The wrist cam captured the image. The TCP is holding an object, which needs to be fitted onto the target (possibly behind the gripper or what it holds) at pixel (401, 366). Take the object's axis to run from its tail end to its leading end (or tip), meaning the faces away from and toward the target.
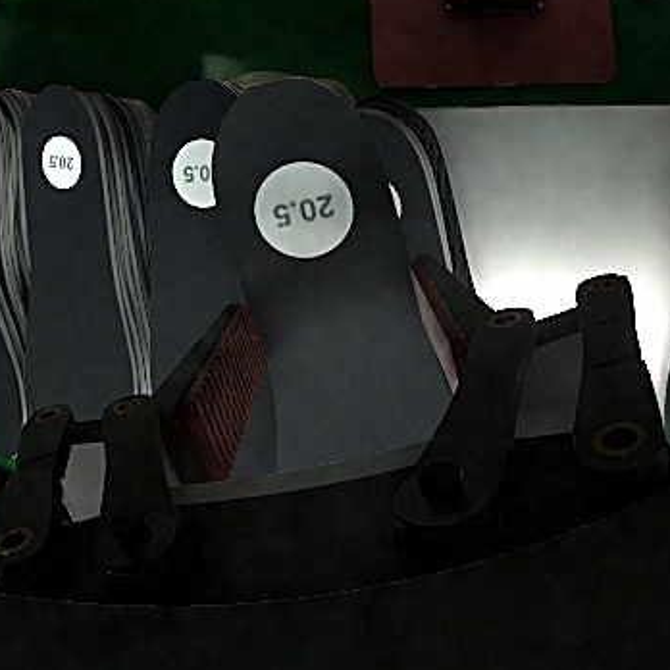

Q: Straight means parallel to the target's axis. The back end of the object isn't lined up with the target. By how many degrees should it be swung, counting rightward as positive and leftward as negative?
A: -14°

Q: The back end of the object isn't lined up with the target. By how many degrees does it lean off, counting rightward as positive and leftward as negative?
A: +14°

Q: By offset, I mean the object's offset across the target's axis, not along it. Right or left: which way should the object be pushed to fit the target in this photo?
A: It should be pushed to the right.

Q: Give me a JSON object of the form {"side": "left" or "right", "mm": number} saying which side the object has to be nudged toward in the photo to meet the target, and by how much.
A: {"side": "right", "mm": 12}

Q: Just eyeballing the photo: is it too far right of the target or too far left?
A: It's too far left.

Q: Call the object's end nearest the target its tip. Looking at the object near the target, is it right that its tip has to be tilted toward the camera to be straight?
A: No

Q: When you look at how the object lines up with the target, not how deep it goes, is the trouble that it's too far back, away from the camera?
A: No
